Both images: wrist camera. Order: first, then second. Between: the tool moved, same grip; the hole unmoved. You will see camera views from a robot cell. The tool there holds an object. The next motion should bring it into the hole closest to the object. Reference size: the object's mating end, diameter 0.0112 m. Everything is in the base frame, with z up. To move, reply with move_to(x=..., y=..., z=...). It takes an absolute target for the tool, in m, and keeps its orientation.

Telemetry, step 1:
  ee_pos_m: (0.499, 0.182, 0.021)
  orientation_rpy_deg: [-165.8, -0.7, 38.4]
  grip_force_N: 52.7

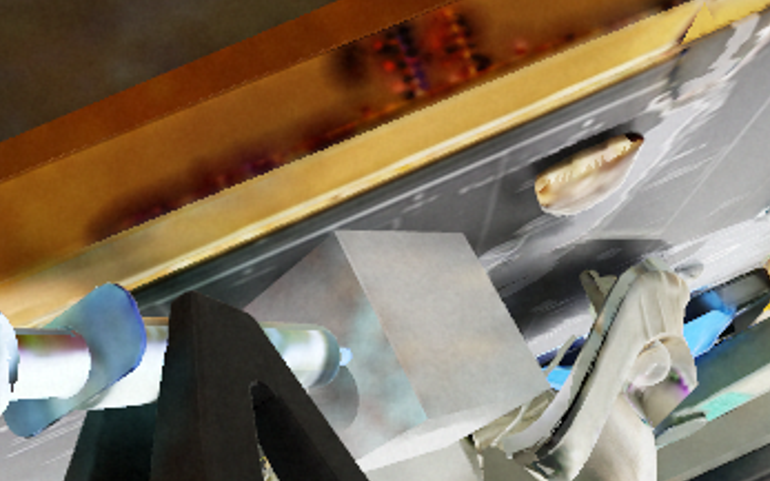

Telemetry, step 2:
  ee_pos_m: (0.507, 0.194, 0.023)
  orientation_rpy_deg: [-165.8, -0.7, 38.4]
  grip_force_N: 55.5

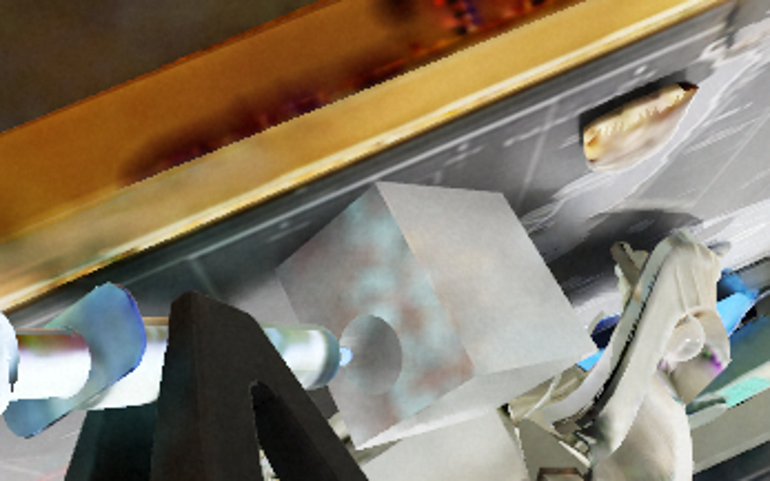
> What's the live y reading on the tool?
0.194
